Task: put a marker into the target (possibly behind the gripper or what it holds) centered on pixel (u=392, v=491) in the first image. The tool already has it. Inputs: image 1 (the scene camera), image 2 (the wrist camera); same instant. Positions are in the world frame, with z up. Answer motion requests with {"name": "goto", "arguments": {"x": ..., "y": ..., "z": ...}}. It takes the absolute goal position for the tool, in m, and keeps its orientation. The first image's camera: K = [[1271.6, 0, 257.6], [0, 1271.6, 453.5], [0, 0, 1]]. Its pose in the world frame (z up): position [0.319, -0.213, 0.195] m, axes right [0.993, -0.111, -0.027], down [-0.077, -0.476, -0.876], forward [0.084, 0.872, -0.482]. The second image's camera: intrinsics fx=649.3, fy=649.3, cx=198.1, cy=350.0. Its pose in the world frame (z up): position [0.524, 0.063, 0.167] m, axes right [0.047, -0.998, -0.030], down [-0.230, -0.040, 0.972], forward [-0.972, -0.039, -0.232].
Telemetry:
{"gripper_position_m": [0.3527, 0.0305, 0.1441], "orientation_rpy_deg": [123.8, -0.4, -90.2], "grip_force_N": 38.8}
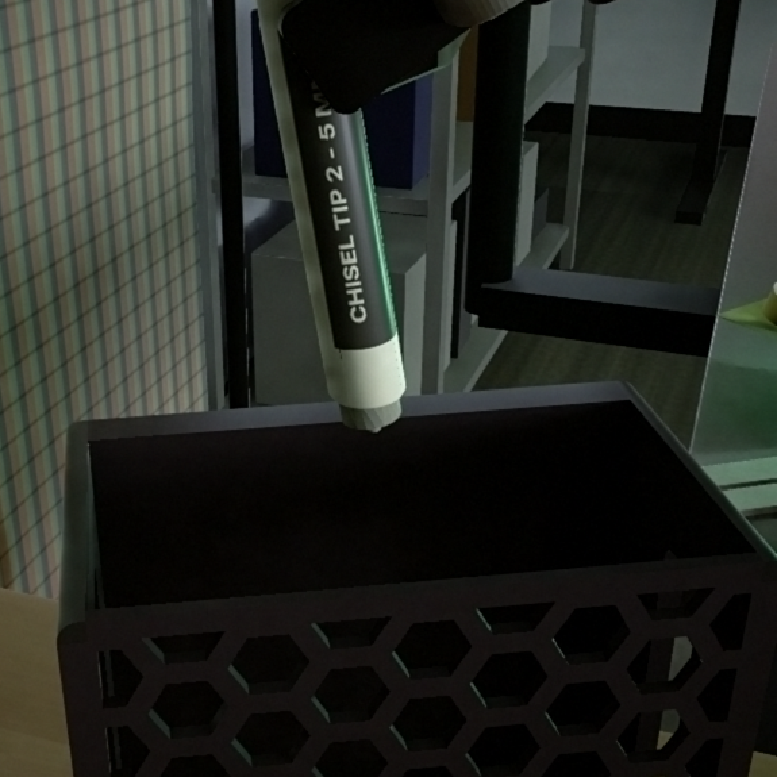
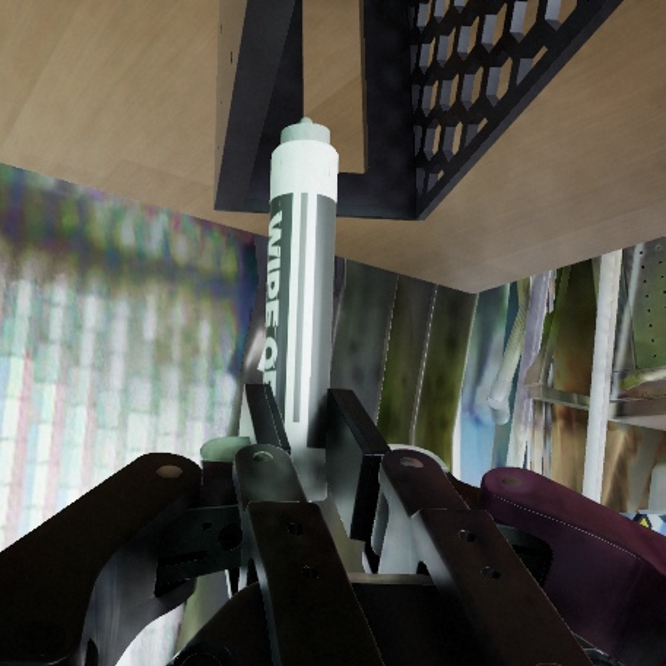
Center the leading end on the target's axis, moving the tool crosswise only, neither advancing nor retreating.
{"name": "goto", "arguments": {"x": 0.3523, "y": 0.0083, "z": 0.1441}}
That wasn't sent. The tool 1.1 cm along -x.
{"name": "goto", "arguments": {"x": 0.3417, "y": 0.0305, "z": 0.1441}}
